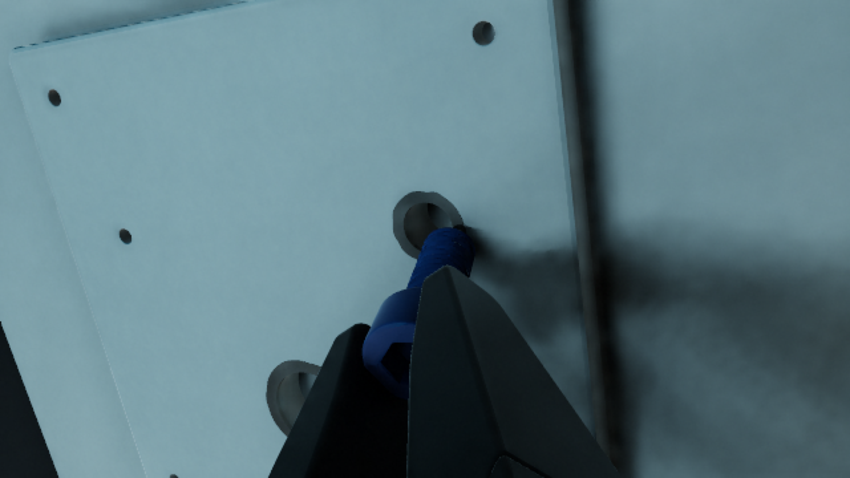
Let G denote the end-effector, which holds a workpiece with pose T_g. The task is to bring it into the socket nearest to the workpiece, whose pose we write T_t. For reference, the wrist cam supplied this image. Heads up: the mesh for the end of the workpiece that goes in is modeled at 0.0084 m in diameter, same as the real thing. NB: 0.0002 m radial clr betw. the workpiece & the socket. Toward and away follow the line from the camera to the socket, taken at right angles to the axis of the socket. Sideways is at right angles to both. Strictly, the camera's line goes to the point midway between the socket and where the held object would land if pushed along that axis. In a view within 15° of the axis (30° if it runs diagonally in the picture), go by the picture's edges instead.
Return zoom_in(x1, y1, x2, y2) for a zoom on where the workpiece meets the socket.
zoom_in(360, 150, 560, 350)
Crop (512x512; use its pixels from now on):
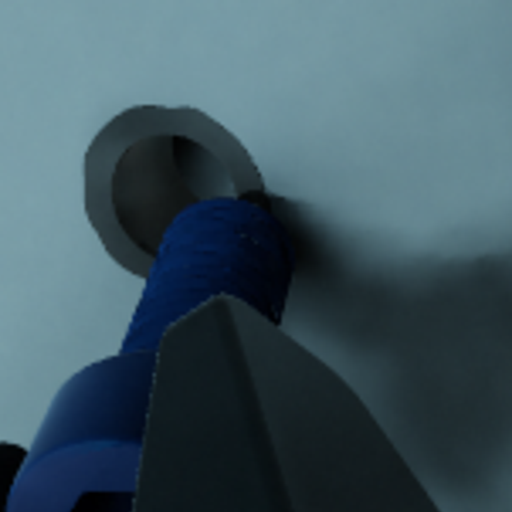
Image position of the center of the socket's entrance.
(173, 200)
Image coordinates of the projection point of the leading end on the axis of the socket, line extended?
(161, 210)
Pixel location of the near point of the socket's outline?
(219, 159)
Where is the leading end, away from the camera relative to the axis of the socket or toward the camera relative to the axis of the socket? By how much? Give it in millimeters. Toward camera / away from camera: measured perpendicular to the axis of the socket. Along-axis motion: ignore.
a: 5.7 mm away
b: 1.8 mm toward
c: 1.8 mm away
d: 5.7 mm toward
b
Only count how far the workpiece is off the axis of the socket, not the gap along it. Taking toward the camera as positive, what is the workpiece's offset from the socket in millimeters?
1.8 mm
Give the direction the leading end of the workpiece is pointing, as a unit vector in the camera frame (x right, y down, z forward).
[0.21, -0.48, 0.85]
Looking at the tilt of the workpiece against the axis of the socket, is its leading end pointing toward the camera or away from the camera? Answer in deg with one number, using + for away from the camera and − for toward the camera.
2
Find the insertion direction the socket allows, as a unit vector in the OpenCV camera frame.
[0.40, -0.34, 0.85]
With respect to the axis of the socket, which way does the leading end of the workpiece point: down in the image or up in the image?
up
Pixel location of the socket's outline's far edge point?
(130, 239)
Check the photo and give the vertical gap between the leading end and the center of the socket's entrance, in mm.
2.0 mm
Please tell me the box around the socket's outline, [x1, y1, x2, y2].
[111, 133, 238, 265]
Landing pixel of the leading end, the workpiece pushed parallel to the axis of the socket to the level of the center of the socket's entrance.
(241, 240)
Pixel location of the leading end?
(229, 251)
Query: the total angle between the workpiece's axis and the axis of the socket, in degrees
14 degrees
